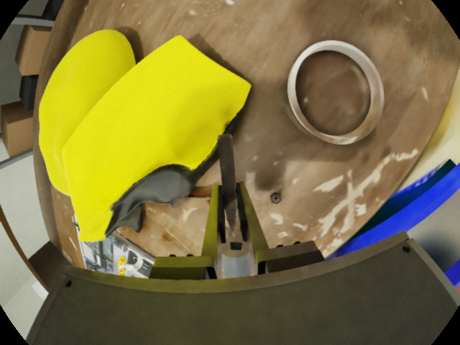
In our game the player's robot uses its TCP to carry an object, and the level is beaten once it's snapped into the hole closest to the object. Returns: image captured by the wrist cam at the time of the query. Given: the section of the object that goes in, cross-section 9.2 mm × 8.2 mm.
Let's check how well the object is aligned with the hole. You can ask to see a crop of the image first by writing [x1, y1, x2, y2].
[180, 180, 280, 280]
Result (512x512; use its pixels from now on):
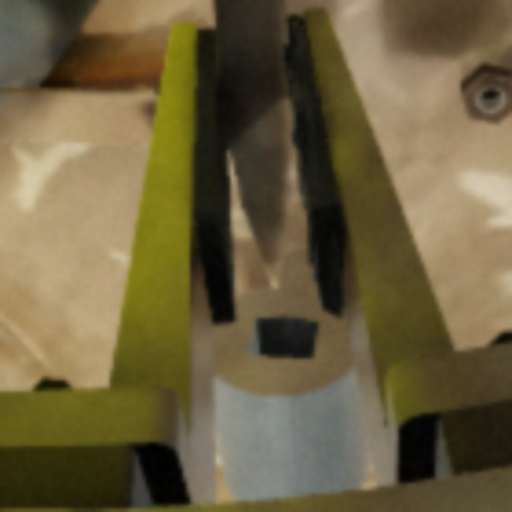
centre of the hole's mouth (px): (283, 336)
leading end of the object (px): (274, 270)
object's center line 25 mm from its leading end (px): (266, 193)
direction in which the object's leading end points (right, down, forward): [0.07, 0.80, 0.60]
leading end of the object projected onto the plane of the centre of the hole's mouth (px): (281, 342)
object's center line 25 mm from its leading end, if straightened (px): (264, 168)
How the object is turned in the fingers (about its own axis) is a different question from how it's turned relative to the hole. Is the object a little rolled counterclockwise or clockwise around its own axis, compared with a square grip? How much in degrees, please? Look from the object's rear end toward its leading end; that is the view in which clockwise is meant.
Can't tell exactly from this view: probably between 24.0° clockwise and 6.0° counterclockwise. I'd look again from closer, or from another side.
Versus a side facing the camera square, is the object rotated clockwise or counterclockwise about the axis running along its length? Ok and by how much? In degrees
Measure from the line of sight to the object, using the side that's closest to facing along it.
Unclear from this view: probably between 10.0° clockwise and 20.0° counterclockwise. I'd look again from closer, or from another side.
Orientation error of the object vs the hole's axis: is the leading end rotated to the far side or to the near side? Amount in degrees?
16.0° to the far side
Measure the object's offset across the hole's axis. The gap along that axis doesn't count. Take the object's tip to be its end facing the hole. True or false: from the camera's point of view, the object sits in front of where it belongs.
True
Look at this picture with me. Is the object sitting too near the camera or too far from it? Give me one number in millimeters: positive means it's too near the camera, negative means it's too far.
+1.8 mm
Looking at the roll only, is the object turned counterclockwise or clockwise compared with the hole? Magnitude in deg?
Hard to tell from this view: probably between 9.0° clockwise and 21.0° counterclockwise. A closer look or another angle would help.
